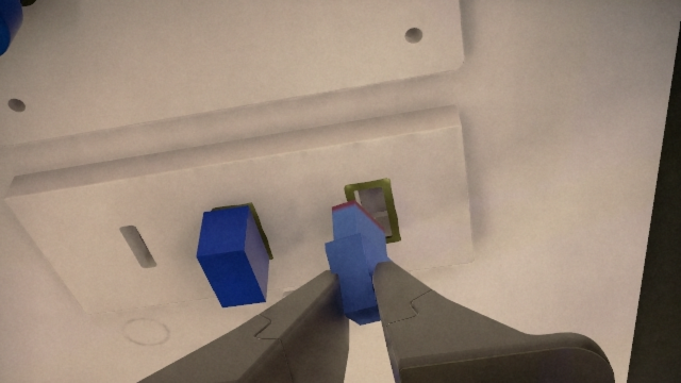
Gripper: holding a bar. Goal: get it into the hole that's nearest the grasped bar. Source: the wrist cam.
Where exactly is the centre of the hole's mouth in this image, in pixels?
(373, 215)
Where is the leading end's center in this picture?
(358, 218)
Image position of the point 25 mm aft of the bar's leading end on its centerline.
(368, 311)
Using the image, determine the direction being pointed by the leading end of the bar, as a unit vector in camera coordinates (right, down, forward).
[-0.07, -0.86, 0.51]
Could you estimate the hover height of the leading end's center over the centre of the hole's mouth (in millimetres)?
5.0 mm
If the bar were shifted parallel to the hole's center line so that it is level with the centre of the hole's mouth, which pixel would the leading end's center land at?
(358, 204)
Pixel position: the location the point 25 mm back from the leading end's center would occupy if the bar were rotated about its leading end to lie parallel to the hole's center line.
(362, 296)
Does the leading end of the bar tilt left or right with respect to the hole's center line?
left
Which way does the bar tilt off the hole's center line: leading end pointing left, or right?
left
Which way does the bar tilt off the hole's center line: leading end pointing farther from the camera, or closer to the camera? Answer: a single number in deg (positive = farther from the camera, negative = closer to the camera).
-16
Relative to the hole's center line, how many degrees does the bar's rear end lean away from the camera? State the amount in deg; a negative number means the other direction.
16
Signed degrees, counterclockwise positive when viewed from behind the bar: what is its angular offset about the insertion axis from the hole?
+17
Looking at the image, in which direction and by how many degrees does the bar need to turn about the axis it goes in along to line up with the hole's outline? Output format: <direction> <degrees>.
clockwise 17
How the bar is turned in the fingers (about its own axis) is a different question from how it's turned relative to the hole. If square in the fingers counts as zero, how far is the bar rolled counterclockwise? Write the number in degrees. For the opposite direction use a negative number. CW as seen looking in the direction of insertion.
16
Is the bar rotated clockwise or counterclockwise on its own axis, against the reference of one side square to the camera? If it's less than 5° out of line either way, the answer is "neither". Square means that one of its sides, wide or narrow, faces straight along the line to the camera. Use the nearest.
counterclockwise
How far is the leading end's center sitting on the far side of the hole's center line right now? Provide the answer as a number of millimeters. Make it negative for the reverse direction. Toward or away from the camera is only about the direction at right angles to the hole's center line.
-4.3
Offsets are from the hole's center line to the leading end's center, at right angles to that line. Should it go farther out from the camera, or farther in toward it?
Farther out from the camera, 4.3 mm.
